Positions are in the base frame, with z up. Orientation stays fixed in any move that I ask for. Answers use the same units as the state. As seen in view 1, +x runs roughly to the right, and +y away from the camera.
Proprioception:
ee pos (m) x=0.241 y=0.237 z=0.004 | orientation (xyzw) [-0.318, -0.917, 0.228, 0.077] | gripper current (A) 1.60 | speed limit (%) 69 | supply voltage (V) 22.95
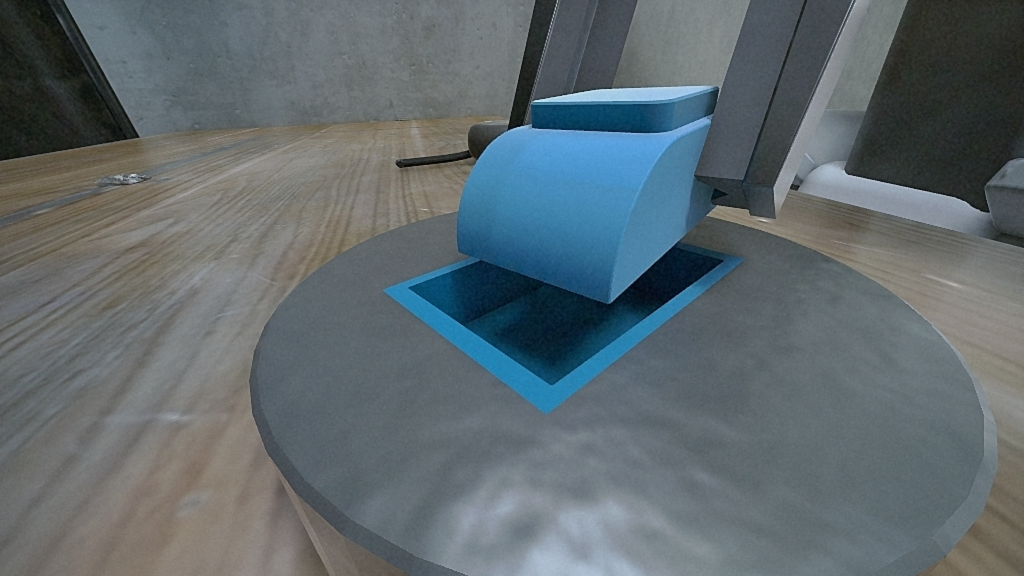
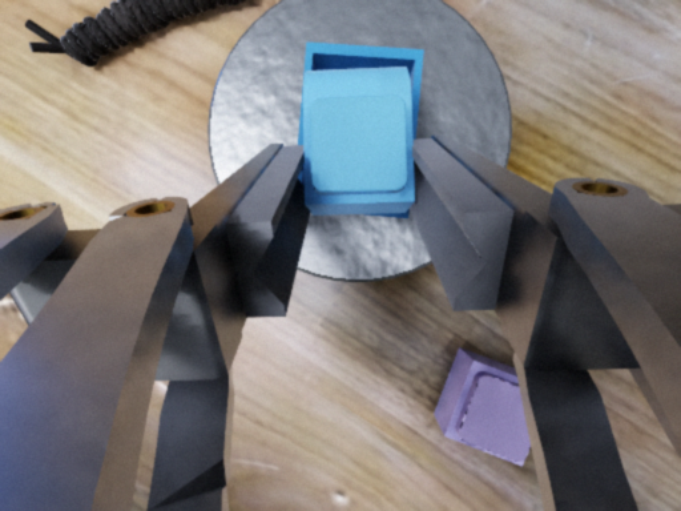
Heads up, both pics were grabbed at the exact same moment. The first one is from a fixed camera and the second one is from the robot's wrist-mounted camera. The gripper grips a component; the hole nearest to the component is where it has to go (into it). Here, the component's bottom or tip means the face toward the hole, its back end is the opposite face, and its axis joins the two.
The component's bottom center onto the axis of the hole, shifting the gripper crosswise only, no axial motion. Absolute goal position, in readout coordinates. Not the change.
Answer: x=0.236 y=0.231 z=0.004
